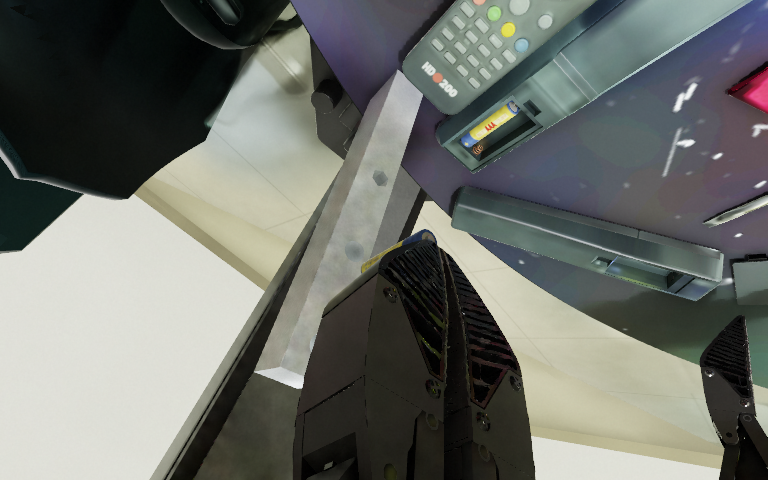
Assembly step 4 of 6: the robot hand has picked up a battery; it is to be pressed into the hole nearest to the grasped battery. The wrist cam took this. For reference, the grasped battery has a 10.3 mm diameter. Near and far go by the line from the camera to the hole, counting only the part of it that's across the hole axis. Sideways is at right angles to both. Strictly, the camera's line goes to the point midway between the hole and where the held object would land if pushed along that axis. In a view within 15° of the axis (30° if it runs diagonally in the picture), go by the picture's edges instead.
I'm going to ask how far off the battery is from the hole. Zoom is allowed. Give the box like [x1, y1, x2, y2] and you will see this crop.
[300, 200, 440, 340]
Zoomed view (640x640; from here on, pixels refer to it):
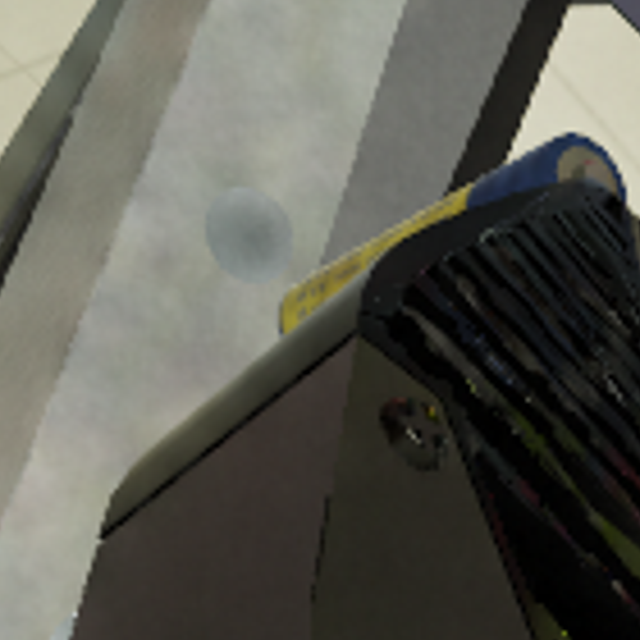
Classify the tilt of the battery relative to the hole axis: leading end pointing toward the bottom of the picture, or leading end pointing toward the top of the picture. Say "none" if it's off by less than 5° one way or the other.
none
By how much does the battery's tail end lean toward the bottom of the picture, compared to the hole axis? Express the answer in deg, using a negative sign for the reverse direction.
-1
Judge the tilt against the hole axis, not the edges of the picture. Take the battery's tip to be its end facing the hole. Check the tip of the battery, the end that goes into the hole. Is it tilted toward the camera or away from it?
Toward the camera
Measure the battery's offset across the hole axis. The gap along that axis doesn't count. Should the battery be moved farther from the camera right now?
Yes
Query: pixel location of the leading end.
(315, 328)
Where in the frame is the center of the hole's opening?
(250, 235)
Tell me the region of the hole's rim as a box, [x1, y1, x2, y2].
[205, 187, 294, 283]
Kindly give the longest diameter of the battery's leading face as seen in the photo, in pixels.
97 px
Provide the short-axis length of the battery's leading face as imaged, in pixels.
75 px
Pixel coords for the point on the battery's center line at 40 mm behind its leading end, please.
(564, 196)
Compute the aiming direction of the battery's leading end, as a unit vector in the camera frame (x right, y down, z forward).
[-0.59, 0.36, 0.72]
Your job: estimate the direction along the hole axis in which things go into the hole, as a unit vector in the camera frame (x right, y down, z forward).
[-0.55, 0.31, 0.78]
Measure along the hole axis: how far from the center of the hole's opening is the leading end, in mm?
12.3 mm
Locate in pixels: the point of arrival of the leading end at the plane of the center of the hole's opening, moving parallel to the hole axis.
(258, 355)
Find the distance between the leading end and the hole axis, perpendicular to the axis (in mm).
14.1 mm
